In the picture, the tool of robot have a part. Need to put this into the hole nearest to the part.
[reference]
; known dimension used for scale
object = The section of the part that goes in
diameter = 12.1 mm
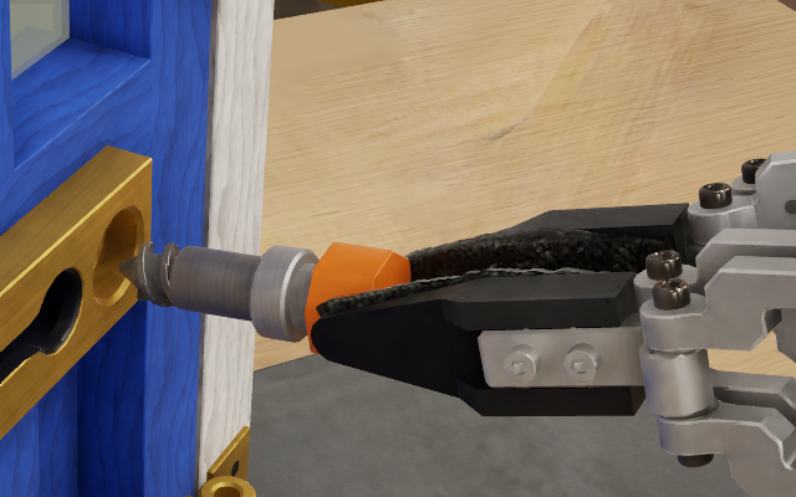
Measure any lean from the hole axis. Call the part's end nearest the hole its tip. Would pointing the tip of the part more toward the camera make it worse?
No
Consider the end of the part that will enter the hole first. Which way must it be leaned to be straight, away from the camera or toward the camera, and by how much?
Toward the camera, 7°
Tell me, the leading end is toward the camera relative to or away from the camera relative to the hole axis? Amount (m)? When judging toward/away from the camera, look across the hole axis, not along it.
Toward, 0.0002 m
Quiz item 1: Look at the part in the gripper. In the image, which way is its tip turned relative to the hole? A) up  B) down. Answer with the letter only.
B
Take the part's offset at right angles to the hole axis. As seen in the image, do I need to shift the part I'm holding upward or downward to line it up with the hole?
upward
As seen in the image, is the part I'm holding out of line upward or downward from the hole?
downward
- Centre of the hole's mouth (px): (117, 255)
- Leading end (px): (120, 267)
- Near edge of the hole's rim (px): (97, 249)
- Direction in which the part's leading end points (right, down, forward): [-0.92, -0.13, 0.38]
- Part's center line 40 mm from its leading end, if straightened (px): (315, 326)
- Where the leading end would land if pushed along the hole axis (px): (113, 265)
